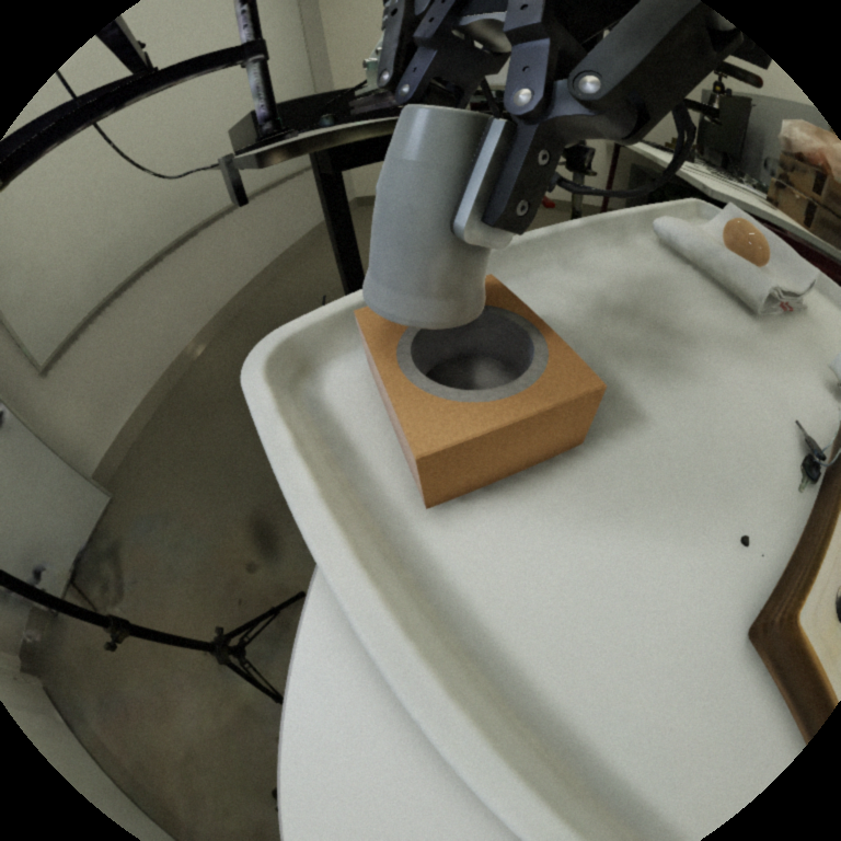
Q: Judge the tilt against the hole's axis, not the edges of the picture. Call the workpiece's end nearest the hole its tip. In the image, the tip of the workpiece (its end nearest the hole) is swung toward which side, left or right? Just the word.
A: left
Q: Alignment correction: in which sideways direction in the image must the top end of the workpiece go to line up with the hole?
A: Left
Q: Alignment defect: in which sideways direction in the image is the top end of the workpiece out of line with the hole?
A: Right
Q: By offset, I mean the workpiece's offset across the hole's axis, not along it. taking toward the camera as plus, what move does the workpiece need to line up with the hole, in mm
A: +13.5 mm
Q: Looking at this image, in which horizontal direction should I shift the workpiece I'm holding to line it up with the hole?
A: To the right.
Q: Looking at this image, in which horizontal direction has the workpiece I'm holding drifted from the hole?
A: To the left.
